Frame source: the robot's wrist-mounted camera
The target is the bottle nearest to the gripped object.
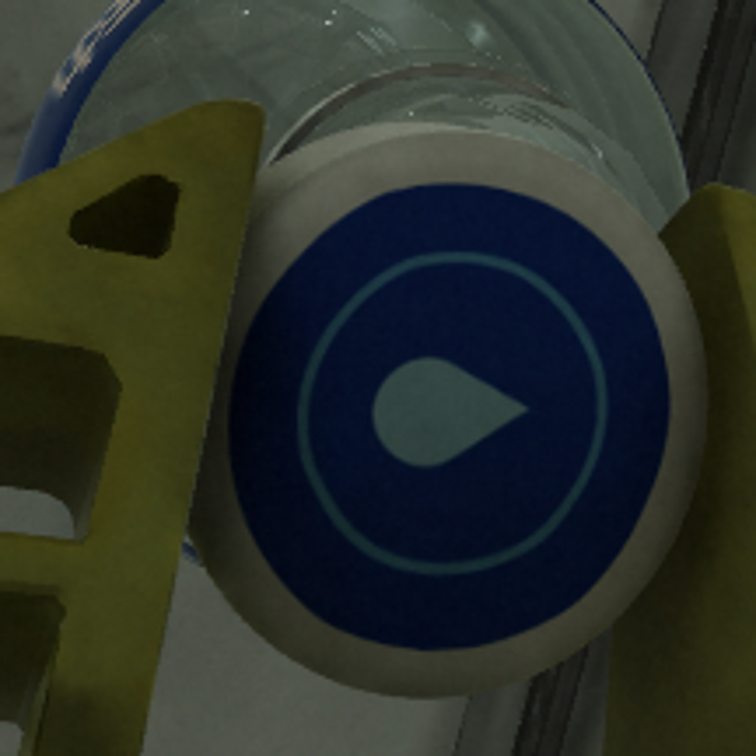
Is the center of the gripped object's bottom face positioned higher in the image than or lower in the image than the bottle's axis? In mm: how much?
4.2 mm lower
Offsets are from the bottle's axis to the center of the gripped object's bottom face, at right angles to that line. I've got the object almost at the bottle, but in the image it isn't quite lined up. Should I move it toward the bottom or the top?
top
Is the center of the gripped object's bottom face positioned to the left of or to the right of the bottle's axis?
Left
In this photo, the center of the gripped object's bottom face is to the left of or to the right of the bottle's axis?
Left
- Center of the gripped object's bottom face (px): (405, 370)
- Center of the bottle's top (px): (493, 295)
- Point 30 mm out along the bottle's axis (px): (639, 361)
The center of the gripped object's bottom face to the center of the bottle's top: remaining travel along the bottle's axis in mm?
Hard to tell from nearly end-on: about 0 to 9 mm. A side view would settle it.
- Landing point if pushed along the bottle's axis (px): (400, 367)
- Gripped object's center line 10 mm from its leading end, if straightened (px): (438, 396)
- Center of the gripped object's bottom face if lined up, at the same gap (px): (498, 298)
